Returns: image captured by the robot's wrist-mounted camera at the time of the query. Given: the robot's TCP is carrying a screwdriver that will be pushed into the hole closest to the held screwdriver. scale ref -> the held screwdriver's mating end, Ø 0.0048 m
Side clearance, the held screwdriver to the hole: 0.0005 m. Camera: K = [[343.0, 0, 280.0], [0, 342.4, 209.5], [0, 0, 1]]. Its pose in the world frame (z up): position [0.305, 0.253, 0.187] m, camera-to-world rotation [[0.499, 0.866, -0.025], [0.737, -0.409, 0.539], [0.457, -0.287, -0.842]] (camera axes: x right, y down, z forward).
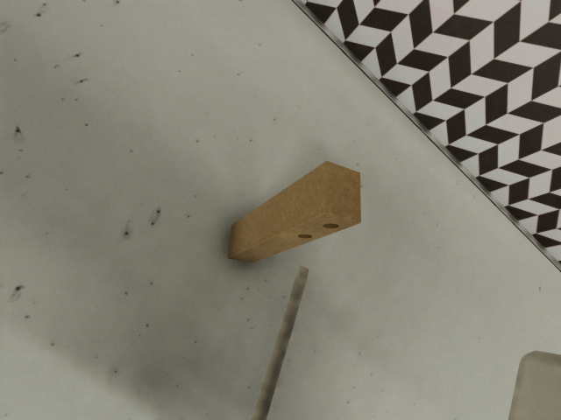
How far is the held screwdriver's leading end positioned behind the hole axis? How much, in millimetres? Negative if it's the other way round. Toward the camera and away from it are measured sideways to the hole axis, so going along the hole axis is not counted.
0.0

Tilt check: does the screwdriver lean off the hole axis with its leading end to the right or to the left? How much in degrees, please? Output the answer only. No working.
right, 14°

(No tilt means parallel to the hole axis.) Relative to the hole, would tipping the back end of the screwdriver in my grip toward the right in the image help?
Yes

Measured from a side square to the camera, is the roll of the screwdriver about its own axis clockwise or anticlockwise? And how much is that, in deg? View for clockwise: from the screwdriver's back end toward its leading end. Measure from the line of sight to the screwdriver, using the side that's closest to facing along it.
Unclear from this view: somewhere between 36° clockwise and 4° anticlockwise. I'd look again from closer, or from another side.

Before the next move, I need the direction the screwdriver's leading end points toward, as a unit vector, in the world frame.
[-0.58, 0.81, -0.01]

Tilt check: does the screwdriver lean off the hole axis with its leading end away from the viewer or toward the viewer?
away

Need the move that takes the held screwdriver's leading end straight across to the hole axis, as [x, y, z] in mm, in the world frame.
[-0.2, -0.3, -0.2]

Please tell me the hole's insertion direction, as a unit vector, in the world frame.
[-0.78, 0.62, 0.00]
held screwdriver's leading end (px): (304, 267)
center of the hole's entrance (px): (304, 236)
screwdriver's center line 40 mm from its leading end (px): (273, 370)
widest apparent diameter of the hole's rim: 14 px
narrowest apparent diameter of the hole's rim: 4 px
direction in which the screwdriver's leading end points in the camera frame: [0.31, -0.83, 0.46]
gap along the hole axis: 13.0 mm
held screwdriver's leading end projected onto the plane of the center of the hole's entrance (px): (305, 236)
